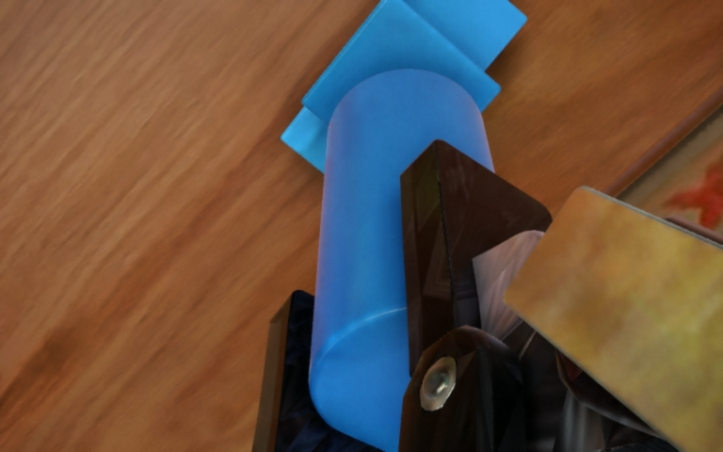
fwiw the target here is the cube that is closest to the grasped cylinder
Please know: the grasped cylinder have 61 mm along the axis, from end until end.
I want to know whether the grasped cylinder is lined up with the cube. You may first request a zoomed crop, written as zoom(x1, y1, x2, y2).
zoom(200, 0, 590, 390)
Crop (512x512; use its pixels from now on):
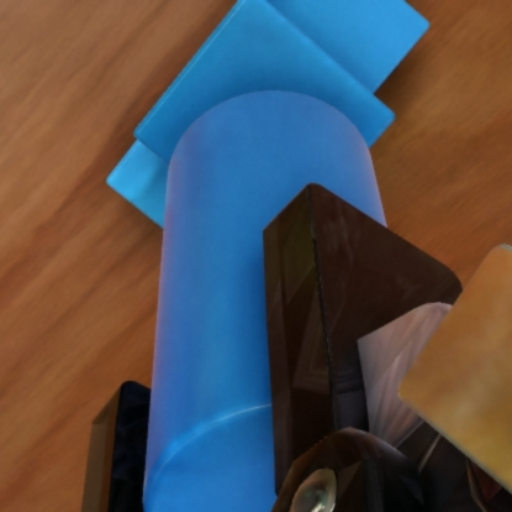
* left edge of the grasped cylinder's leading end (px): (167, 183)
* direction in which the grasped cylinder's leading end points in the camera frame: [0.01, -0.62, 0.78]
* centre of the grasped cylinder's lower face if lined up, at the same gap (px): (261, 134)

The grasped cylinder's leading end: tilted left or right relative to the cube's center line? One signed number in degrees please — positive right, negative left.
-3

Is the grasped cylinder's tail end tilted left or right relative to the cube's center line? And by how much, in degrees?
right, 3°

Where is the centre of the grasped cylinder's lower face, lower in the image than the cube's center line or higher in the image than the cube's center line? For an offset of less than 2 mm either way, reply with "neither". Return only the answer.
lower

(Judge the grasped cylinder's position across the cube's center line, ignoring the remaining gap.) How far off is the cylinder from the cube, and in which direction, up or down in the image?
6.8 mm down
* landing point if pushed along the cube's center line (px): (270, 169)
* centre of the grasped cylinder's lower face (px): (269, 181)

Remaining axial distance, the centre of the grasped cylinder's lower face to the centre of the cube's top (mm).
Unclear when looking along the axis: roughly 10 to 26 mm. A side view would settle it.
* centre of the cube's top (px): (263, 125)

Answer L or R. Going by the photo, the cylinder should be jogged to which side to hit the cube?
L

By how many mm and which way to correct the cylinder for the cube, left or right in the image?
1.3 mm left
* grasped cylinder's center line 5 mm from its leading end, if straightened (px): (269, 187)
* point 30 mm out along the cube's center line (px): (259, 150)

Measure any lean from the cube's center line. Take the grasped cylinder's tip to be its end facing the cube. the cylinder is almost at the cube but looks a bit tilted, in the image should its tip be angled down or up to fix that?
its tip should be angled down.

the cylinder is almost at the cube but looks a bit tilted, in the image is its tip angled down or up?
its tip is angled up.
